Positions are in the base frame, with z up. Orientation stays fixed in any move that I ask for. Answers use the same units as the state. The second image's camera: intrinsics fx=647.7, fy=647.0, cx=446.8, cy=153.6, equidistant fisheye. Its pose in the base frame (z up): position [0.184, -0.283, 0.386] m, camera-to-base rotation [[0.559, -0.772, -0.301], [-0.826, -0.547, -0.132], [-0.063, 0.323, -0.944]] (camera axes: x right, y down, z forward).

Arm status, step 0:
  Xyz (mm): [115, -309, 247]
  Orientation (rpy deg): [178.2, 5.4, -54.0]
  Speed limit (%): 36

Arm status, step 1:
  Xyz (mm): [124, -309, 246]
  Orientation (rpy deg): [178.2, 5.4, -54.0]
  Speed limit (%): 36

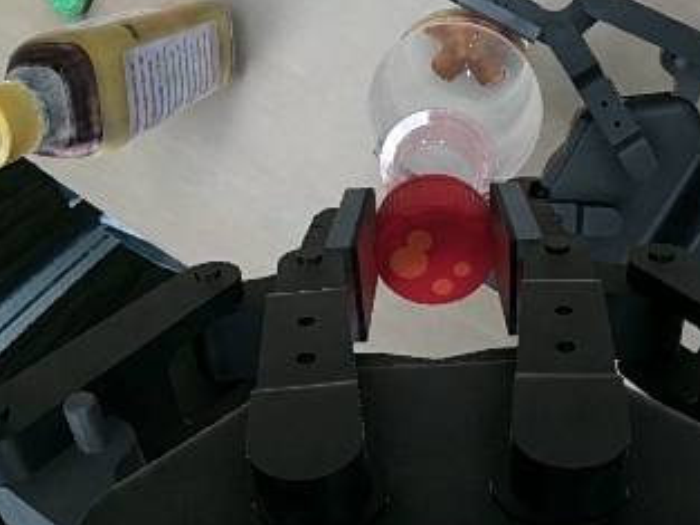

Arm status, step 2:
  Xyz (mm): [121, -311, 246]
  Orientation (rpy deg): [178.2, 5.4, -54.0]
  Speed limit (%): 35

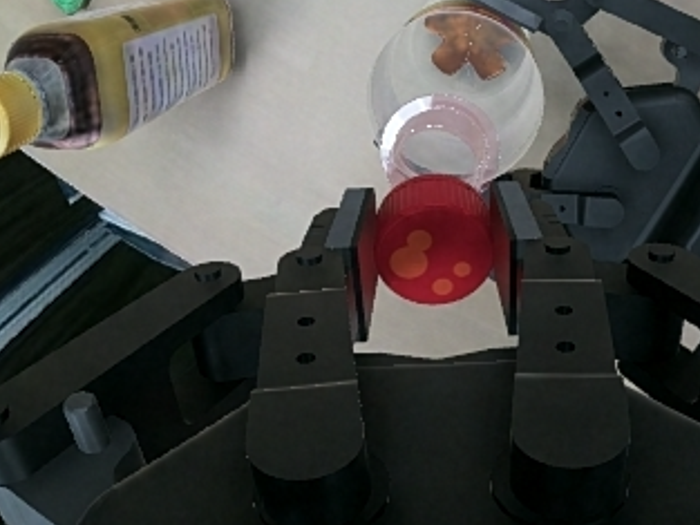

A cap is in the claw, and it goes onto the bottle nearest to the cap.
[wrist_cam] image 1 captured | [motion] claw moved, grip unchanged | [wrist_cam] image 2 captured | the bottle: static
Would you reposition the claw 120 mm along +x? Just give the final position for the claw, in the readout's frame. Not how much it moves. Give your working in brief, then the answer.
Now at [121, -311, 246]
Move by [120, 0, 0]
x: 121 + 120 = 241
y: -311 + 0 = -311
z: 246 + 0 = 246
Answer: [241, -311, 246]
